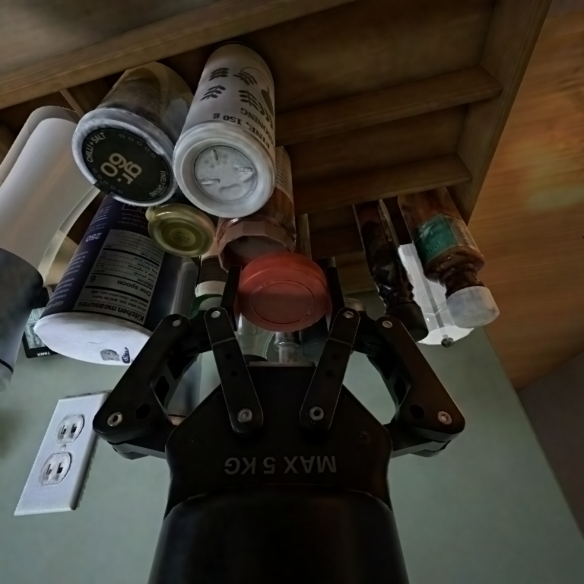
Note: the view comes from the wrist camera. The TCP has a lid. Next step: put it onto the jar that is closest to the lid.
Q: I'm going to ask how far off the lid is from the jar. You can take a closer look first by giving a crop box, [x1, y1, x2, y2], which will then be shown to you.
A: [180, 140, 420, 380]
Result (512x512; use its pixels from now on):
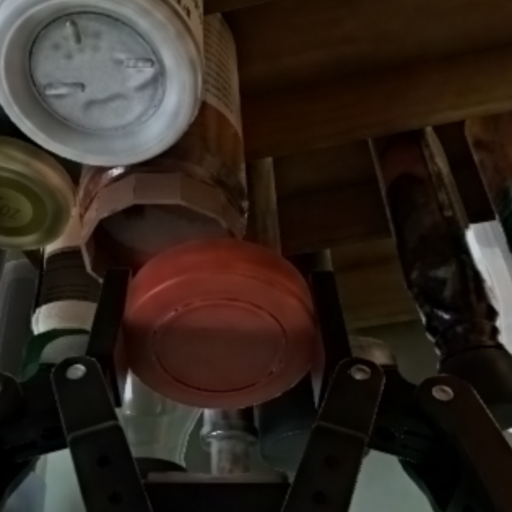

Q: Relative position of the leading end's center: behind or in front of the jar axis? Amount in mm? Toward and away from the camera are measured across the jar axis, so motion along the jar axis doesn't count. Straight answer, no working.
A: 4.4 mm behind

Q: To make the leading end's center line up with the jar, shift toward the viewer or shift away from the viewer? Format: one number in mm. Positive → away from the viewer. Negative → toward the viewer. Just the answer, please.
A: -4.4

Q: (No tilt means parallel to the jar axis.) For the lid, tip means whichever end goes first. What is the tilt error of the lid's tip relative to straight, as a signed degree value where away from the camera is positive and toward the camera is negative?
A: +11.8°

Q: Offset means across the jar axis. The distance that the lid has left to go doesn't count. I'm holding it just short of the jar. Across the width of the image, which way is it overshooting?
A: To the right.

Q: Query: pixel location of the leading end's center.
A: (219, 313)

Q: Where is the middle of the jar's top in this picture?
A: (162, 257)

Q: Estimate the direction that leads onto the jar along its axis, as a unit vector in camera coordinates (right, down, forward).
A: [-0.04, -0.82, 0.57]

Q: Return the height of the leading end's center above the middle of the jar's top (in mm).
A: 17.7

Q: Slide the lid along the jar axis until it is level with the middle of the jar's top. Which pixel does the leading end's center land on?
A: (218, 267)

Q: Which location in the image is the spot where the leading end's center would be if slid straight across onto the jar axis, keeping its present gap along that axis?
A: (160, 304)
